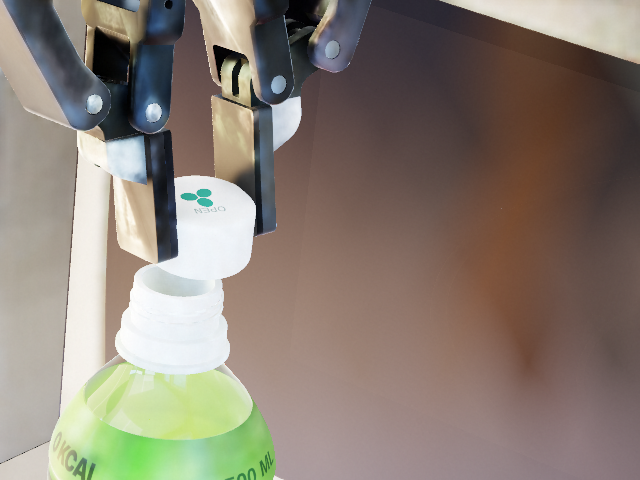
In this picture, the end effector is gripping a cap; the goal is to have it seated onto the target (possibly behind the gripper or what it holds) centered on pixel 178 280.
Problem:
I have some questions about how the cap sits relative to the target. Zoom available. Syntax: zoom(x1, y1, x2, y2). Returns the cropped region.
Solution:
zoom(90, 130, 300, 340)
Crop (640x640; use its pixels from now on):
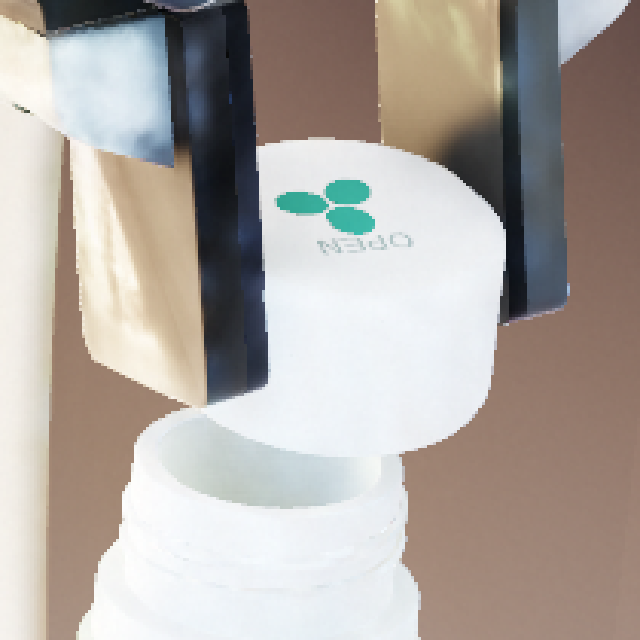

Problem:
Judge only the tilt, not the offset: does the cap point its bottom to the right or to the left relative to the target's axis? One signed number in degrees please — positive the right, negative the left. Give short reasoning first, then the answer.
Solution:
Bottom at (328, 375)
10 mm back along its center line: (338, 284)
If it were straight, that would be at (337, 277)
The difference has a component of 2.1 px to the right
At about 10.83 px/mm, that's 2.1 / 10.83 = 0.2 mm
Its upper end leans asin(0.2 / 10) = 1° that way, so its bottom points to the left
Answer: -1

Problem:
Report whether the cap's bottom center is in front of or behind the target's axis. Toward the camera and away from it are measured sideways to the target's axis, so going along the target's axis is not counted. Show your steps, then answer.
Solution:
Bottom at (328, 375), target at (269, 457)
Gap along the axis ≈ 5.5 mm
Pushed straight on, it lands at (323, 428)
Its miss has a component of 34.0 px away from the viewer
Scale that way ≈ 4.62 px/mm
Offset = 34.0 / 4.62 = 7.4 mm
Answer: behind

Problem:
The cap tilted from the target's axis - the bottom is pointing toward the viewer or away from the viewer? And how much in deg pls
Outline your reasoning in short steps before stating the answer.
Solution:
If it were straight, the cap would be seen about 65° from end-on
It's seen about 58° from end-on
Its upper end leans 65 - 58 = 7° toward the viewer, so its bottom points away from the viewer
Answer: 7° away

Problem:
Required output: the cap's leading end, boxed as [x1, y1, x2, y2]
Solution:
[168, 289, 487, 463]

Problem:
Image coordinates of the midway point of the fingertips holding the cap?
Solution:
(329, 334)

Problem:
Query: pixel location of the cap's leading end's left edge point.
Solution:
(167, 357)

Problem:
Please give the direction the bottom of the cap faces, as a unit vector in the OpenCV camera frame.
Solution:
[-0.12, 0.84, 0.52]
